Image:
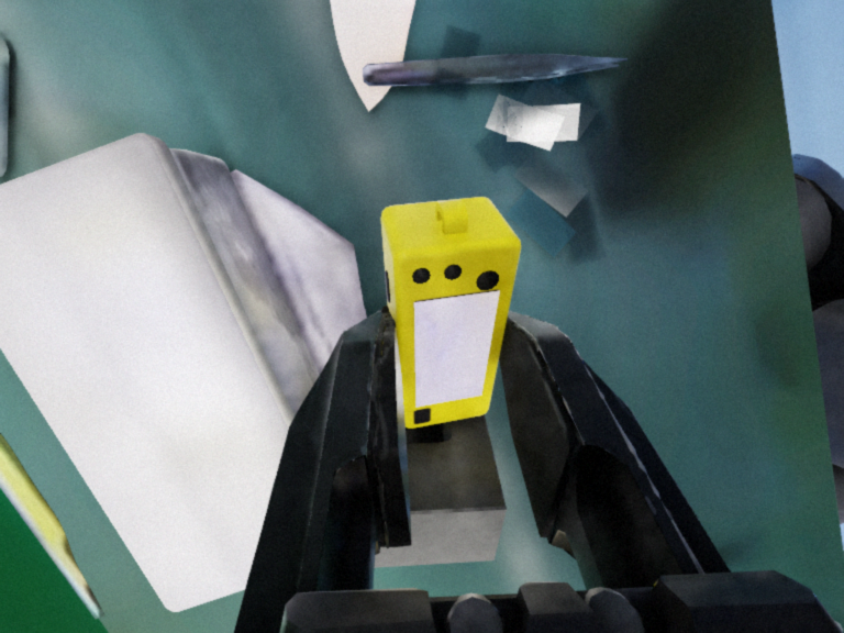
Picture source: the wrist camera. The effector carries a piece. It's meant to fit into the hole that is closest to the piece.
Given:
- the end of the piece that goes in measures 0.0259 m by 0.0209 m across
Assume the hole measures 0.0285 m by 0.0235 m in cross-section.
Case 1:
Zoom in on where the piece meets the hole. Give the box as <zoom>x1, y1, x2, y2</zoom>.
<zoom>210, 90, 640, 520</zoom>
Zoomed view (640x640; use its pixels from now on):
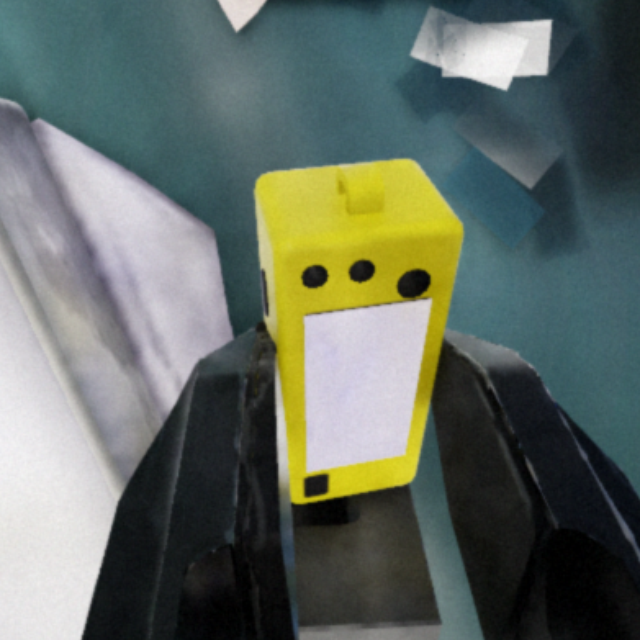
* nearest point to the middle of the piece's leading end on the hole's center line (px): (288, 454)
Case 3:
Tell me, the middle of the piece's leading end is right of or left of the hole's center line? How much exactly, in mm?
right, 11 mm
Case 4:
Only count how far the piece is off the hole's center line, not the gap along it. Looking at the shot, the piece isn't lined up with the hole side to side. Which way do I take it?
Left
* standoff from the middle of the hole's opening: 8 mm
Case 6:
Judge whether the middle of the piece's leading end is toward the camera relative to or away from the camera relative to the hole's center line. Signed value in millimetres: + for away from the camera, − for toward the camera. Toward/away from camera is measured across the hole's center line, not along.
0
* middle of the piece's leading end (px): (341, 456)
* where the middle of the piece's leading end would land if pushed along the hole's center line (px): (340, 482)
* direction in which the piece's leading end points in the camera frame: [0.00, 0.73, 0.68]
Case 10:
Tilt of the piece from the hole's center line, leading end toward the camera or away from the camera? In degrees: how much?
away, 7°
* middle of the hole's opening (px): (289, 481)
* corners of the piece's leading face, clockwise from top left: (273, 429), (385, 410), (414, 485), (289, 509)
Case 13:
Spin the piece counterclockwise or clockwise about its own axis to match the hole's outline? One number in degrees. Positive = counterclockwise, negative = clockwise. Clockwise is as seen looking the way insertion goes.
-9
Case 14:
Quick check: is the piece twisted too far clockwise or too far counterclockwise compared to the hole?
counterclockwise
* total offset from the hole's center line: 11 mm
